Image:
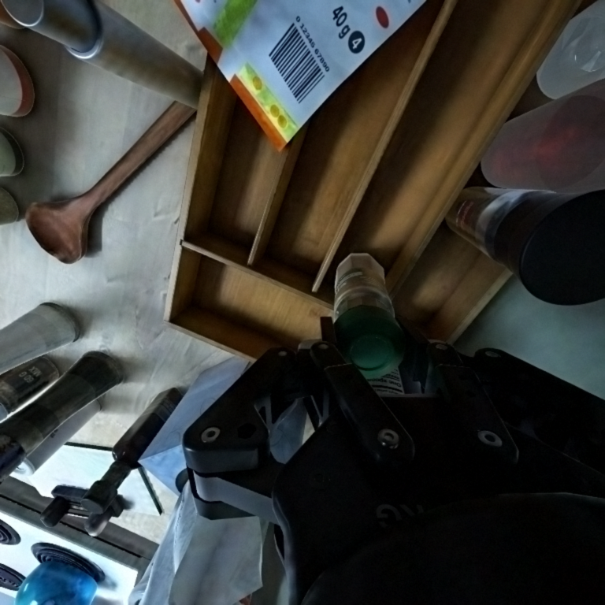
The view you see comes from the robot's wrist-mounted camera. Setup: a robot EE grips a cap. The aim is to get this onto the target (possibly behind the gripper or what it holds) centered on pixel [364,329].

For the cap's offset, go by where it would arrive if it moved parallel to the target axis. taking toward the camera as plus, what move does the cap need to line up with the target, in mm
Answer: -2.0 mm

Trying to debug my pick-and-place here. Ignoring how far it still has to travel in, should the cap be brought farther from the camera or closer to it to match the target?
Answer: Farther

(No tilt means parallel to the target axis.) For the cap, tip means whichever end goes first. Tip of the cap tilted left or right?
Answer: Left

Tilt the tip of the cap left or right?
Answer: Right
